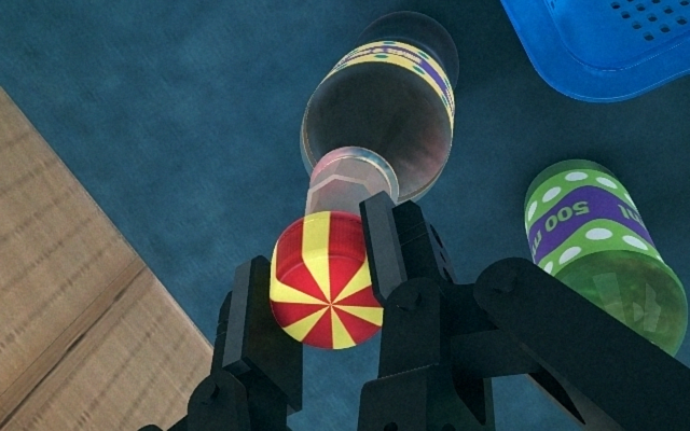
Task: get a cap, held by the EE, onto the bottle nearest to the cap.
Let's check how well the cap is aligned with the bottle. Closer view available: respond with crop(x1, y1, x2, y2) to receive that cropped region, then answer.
crop(250, 100, 490, 340)
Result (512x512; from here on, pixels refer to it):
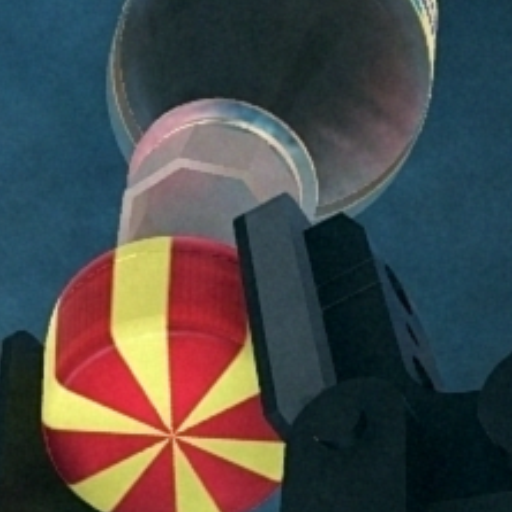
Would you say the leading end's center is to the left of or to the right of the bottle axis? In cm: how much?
right, 0.24 cm
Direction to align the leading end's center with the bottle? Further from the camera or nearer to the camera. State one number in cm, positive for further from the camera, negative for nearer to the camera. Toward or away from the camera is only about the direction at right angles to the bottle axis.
+0.26
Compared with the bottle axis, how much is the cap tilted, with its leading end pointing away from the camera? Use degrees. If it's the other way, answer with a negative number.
-0.8
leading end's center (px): [177, 347]
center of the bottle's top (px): [200, 240]
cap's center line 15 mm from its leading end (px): [173, 420]
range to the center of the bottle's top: 20.4 cm
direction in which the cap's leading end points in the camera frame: [0.02, -0.48, 0.88]
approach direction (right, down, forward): [0.17, -0.42, 0.89]
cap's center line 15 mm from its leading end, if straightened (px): [152, 411]
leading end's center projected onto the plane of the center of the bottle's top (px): [222, 231]
